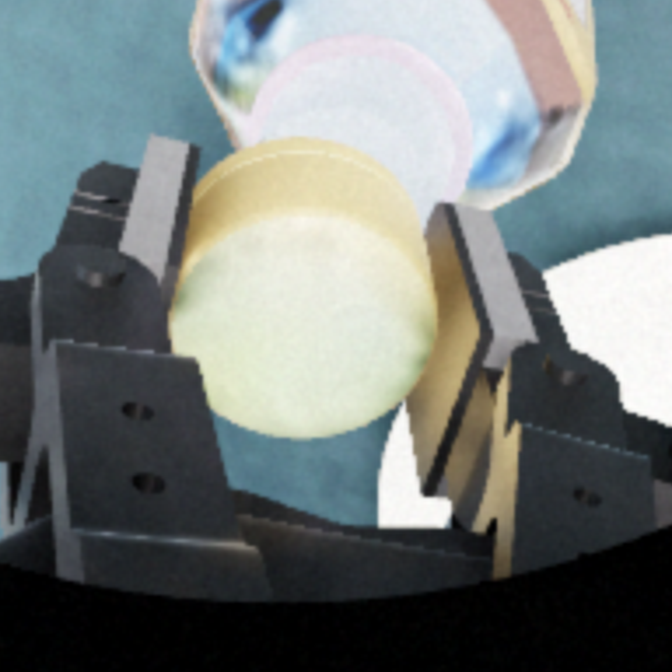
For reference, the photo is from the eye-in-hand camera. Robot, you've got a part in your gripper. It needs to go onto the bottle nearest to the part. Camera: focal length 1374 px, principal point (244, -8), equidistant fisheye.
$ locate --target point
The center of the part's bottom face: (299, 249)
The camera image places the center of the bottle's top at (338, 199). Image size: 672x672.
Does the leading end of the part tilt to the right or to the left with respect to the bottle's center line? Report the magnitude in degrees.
12° left
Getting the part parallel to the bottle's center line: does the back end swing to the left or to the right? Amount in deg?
12° left
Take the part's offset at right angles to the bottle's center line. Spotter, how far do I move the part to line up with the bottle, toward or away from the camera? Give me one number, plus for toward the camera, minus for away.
+3 mm
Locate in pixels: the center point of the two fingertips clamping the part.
(302, 260)
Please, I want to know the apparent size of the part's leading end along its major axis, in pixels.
247
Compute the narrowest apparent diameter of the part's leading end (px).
218
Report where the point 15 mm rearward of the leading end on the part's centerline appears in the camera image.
(301, 306)
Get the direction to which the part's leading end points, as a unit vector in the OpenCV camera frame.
[0.02, -0.29, 0.96]
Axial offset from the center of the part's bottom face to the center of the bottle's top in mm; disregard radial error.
12 mm
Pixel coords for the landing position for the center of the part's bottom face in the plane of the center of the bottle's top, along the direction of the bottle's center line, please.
(316, 209)
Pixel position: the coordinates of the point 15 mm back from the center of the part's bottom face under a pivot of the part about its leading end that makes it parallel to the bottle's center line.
(274, 304)
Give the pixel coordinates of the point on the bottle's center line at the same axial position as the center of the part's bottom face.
(322, 238)
